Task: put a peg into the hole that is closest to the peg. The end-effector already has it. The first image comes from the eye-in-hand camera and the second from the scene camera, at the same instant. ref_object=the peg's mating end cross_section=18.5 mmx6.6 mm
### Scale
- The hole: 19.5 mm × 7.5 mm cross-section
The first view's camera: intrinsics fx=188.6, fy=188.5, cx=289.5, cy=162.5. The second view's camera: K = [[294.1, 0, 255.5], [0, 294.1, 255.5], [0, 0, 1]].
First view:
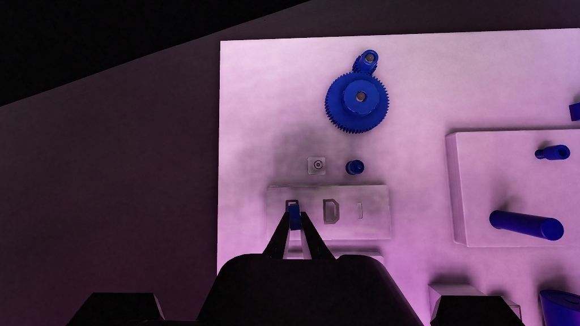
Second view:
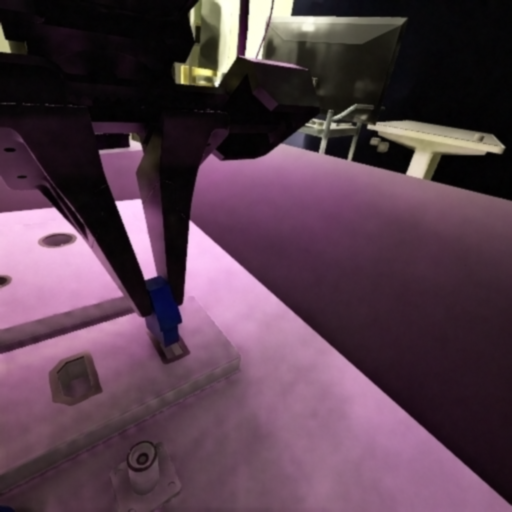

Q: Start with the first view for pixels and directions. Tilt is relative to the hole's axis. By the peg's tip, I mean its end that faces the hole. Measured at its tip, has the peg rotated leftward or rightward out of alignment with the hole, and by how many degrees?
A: Leftward, 2°
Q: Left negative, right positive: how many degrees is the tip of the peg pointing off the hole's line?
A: -2°
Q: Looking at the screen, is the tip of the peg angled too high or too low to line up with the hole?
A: Too high
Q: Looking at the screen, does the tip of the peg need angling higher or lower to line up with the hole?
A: Lower
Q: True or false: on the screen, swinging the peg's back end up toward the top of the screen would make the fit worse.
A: False
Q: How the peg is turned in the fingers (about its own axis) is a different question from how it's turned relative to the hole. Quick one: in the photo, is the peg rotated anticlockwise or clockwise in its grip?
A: It's rotated anticlockwise in its grip.
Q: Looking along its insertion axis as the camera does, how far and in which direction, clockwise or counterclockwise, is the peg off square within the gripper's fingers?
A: It's 7° counterclockwise off square in the fingers.
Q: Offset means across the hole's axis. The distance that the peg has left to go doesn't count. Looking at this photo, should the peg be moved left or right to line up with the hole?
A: It should be moved left.
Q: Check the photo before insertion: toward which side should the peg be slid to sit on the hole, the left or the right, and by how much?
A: The left, 2.2 mm
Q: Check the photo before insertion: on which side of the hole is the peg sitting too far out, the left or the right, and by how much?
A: The right, 2.2 mm
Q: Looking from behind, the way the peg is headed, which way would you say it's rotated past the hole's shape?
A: Counterclockwise.
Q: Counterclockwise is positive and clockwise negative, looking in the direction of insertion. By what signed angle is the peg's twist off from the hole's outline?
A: +6°
